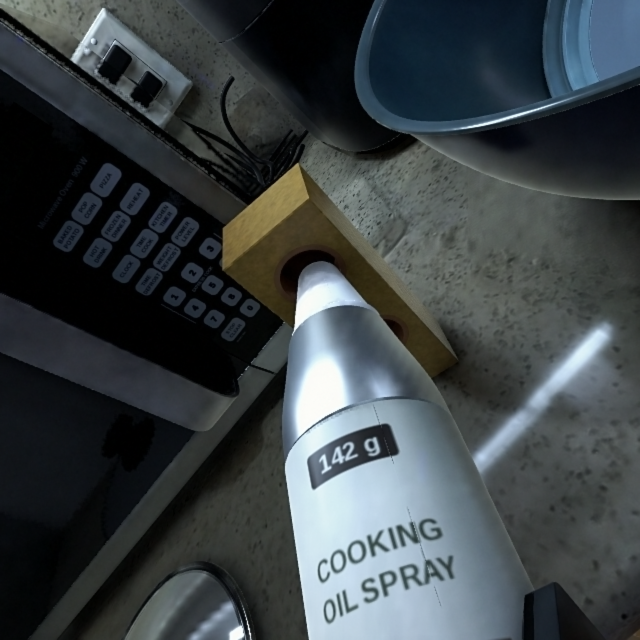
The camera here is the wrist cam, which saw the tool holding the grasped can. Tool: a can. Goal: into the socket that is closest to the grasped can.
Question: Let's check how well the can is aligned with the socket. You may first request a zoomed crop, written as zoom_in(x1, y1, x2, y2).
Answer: zoom_in(220, 190, 420, 390)
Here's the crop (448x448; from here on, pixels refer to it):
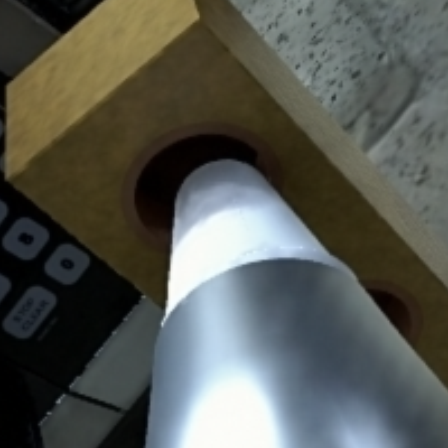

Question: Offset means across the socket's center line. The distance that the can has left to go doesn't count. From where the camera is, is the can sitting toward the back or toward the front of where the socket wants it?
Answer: front

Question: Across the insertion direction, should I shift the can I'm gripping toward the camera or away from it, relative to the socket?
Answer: I should shift it away from the camera.

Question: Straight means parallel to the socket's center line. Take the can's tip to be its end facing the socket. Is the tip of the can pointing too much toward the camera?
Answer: Yes
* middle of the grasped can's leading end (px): (219, 190)
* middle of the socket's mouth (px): (202, 192)
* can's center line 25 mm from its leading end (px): (244, 272)
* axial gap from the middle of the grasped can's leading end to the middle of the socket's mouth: 4 mm
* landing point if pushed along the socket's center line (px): (217, 180)
